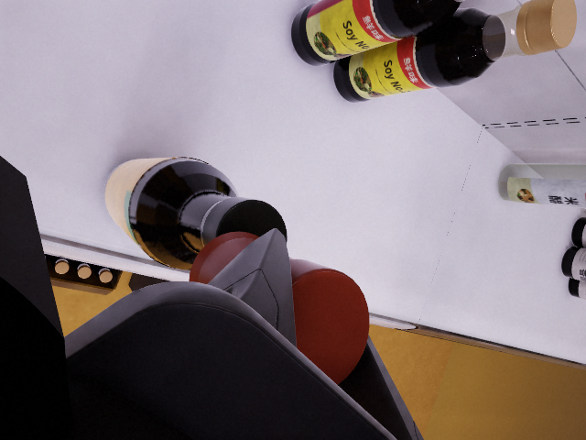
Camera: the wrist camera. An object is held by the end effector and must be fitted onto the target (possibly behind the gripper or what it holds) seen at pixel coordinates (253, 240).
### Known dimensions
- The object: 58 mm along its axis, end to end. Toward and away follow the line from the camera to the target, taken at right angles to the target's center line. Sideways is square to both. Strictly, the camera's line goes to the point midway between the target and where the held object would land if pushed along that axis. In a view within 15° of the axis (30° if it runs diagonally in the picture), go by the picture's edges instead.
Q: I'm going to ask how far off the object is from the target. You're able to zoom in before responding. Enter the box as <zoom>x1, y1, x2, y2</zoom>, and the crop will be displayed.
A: <zoom>120, 110, 380, 370</zoom>
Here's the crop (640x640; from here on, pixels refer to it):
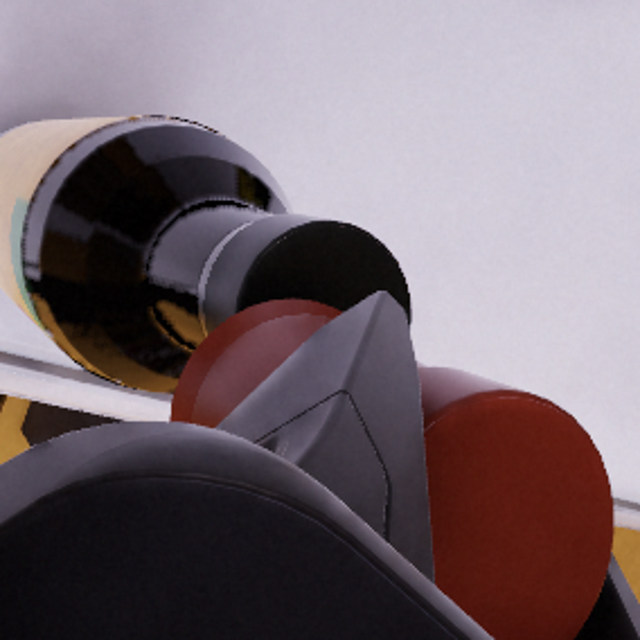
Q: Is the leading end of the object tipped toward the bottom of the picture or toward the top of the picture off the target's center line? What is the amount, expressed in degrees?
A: Down, 1 degree
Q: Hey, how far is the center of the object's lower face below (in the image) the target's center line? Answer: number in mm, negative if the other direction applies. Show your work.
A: Leading end at (290, 421), target at (329, 321)
Gap along the axis ≈ 8.2 mm
Pushed straight on, it lands at (270, 407)
Its miss has a component of 103.8 px toward the bottom of the picture
Scale that way ≈ 6.16 px/mm
Offset = 103.8 / 6.16 = 16.9 mm
Answer: 16.9
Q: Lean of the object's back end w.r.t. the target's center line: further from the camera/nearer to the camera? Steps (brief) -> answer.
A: If it were straight, the object would be seen about 29° from end-on
It's seen about 26° from end-on
Its back end leans 29 - 26 = 3° nearer to the camera, so its leading end points further from the camera
Answer: Nearer
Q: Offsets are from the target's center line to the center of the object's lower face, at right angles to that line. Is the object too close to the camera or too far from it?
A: Too close
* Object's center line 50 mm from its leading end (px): (460, 531)
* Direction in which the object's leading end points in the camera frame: [-0.50, -0.10, 0.86]
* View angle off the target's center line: 28 degrees
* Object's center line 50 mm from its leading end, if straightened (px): (474, 548)
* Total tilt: 3 degrees
